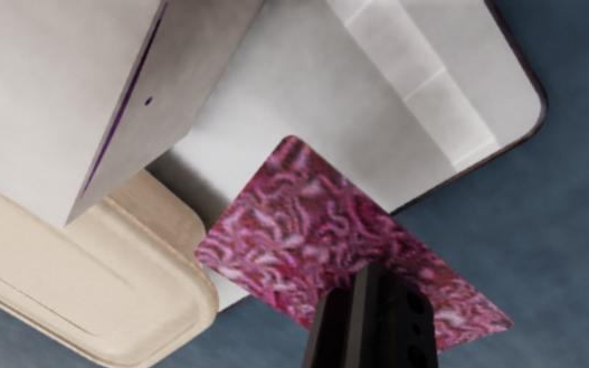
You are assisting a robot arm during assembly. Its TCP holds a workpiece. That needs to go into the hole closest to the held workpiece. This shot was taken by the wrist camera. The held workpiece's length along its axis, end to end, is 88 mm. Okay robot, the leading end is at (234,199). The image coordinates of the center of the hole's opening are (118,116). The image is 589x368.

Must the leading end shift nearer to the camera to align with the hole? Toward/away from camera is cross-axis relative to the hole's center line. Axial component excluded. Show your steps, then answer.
Leading end at (234,199), hole at (118,116)
Gap along the axis ≈ 34.4 mm
Pushed straight in, it lands at (120,118)
Its miss has a component of 2.6 px further from the camera
Scale that way ≈ 1.38 px/mm
Offset = 2.6 / 1.38 = 1.9 mm
Answer: Yes
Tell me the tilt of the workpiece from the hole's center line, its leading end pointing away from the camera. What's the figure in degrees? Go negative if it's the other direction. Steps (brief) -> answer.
Leading end at (234,199)
50 mm back along its center line: (366,294)
If it were straight, that would be at (366,295)
The difference has a component of 0.5 px further from the camera
At about 1.29 px/mm, that's 0.5 / 1.29 = 0.4 mm
Its tail end leans asin(0.4 / 50) = 0° that way
Answer: 0
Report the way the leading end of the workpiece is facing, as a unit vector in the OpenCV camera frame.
[-0.76, -0.59, -0.29]
